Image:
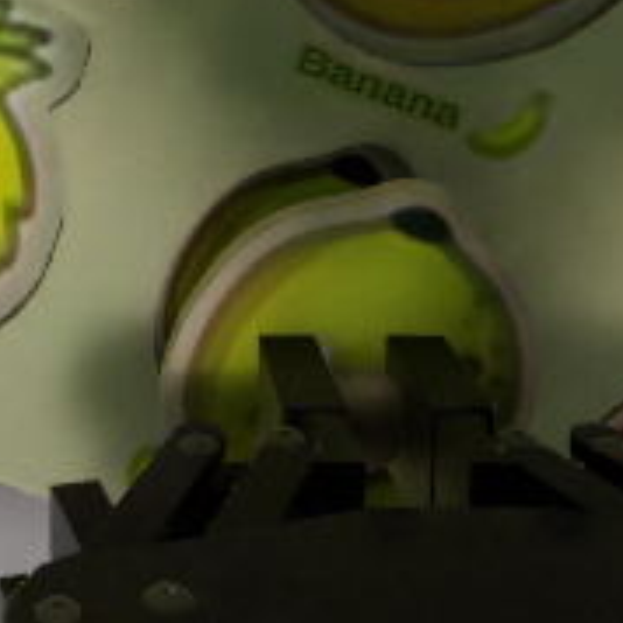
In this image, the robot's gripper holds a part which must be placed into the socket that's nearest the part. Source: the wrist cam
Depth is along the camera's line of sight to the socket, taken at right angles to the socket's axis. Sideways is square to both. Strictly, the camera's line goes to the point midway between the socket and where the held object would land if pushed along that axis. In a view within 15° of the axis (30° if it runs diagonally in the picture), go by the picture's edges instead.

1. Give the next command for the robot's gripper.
Tilt the part's tail end 3 deg right and 4 deg to the near side, pivoting on its leading end. Shift the part 0.62 cm to the far side. Then push it straight in.
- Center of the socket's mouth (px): (318, 323)
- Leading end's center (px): (344, 374)
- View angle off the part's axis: 31 deg
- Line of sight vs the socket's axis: 25 deg
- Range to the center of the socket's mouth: 23.8 cm
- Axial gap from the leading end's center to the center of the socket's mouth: 3.06 cm
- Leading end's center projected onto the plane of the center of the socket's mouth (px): (299, 290)
